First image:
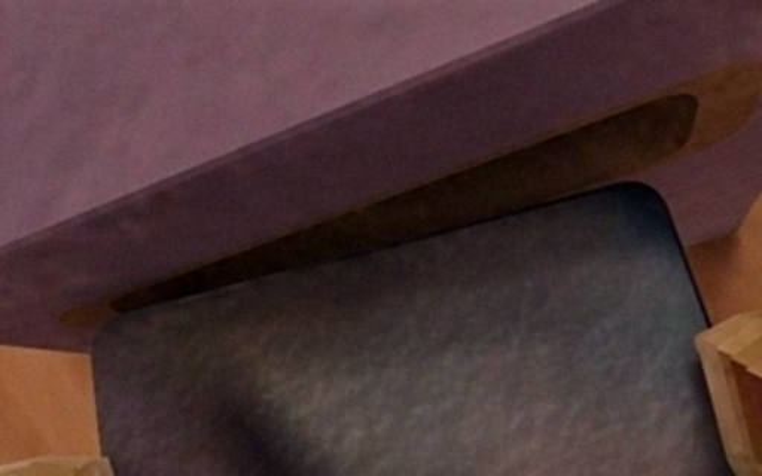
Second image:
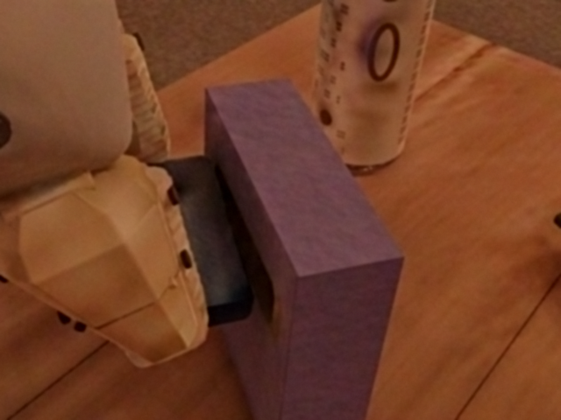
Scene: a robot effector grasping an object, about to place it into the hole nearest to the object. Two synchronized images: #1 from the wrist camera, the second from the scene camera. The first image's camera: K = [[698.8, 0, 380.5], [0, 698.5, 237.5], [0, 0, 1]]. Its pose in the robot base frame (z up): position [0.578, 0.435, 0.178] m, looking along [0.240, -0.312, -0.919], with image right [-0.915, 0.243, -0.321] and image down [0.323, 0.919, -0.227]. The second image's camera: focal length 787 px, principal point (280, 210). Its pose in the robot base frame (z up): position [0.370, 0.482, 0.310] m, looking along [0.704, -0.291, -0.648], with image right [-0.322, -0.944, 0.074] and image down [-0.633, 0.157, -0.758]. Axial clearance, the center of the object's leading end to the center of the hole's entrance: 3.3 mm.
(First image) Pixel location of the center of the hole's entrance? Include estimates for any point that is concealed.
(390, 229)
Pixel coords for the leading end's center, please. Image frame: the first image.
(368, 257)
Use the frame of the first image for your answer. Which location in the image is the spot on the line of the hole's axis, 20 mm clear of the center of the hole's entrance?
(427, 364)
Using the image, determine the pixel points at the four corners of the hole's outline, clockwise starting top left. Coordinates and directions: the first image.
(91, 307), (703, 81), (687, 151), (185, 325)
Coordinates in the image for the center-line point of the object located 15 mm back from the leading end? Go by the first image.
(392, 361)
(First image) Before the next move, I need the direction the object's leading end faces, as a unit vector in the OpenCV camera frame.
[-0.23, -0.93, 0.28]
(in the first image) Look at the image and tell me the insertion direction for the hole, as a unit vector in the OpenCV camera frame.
[-0.24, -0.92, 0.31]
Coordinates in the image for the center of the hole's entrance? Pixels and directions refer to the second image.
(241, 238)
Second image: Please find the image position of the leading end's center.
(231, 231)
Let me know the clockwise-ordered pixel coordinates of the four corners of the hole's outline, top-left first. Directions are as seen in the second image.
(214, 156), (275, 290), (271, 331), (214, 196)
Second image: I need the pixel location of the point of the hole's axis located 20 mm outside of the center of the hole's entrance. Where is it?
(194, 246)
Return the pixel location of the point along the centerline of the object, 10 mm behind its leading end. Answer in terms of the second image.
(207, 235)
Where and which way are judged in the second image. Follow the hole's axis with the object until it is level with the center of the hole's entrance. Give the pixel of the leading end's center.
(238, 230)
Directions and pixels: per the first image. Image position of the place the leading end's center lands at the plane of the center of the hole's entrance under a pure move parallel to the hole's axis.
(362, 236)
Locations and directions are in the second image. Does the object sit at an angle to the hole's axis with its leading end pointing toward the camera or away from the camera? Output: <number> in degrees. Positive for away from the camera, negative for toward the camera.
-2
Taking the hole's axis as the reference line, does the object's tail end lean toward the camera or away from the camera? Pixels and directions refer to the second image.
away
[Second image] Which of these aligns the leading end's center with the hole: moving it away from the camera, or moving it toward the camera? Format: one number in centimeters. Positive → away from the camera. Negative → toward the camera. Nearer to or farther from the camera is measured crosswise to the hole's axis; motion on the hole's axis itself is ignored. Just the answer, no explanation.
-0.21
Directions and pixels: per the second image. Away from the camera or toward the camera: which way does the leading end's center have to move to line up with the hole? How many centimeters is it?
toward, 0.21 cm
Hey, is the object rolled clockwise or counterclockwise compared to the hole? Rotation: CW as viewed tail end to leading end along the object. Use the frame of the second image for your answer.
clockwise
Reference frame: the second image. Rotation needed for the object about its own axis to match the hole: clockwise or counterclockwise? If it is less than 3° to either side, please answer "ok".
counterclockwise
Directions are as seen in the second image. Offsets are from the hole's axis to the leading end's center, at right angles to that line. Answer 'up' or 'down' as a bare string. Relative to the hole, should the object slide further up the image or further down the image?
down
